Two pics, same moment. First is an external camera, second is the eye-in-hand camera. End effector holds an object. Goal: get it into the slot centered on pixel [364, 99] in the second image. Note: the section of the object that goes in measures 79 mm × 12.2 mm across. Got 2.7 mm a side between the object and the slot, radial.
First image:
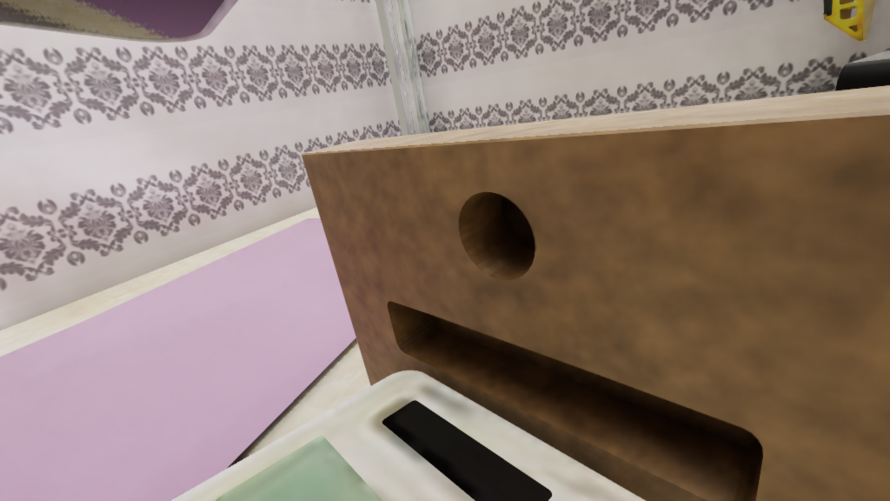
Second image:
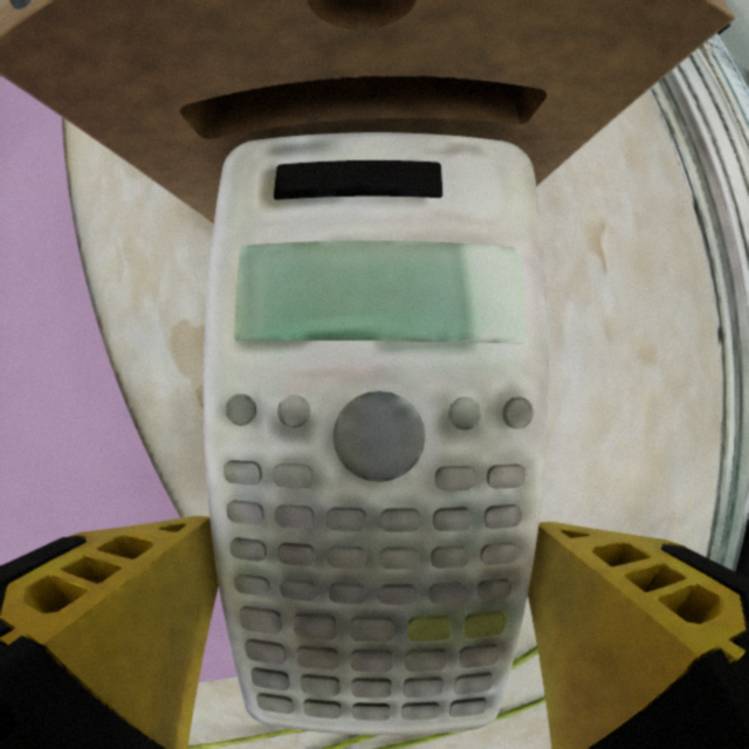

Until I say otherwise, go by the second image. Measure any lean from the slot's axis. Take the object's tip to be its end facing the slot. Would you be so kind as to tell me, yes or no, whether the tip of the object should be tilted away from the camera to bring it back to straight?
No
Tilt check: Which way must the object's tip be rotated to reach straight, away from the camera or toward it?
The tip must be rotated 5° toward the camera.
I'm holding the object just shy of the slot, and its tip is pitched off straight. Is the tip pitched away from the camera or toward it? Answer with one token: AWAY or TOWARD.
AWAY
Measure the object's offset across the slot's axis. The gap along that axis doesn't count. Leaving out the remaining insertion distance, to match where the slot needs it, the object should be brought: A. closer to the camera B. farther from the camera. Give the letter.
A
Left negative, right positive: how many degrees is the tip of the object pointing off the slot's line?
4°
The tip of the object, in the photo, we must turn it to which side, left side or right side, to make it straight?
left
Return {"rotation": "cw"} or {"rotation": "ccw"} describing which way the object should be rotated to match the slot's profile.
{"rotation": "cw"}
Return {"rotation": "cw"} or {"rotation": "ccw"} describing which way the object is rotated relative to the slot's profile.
{"rotation": "ccw"}
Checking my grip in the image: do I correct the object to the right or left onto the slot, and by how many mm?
Left, 2.5 mm
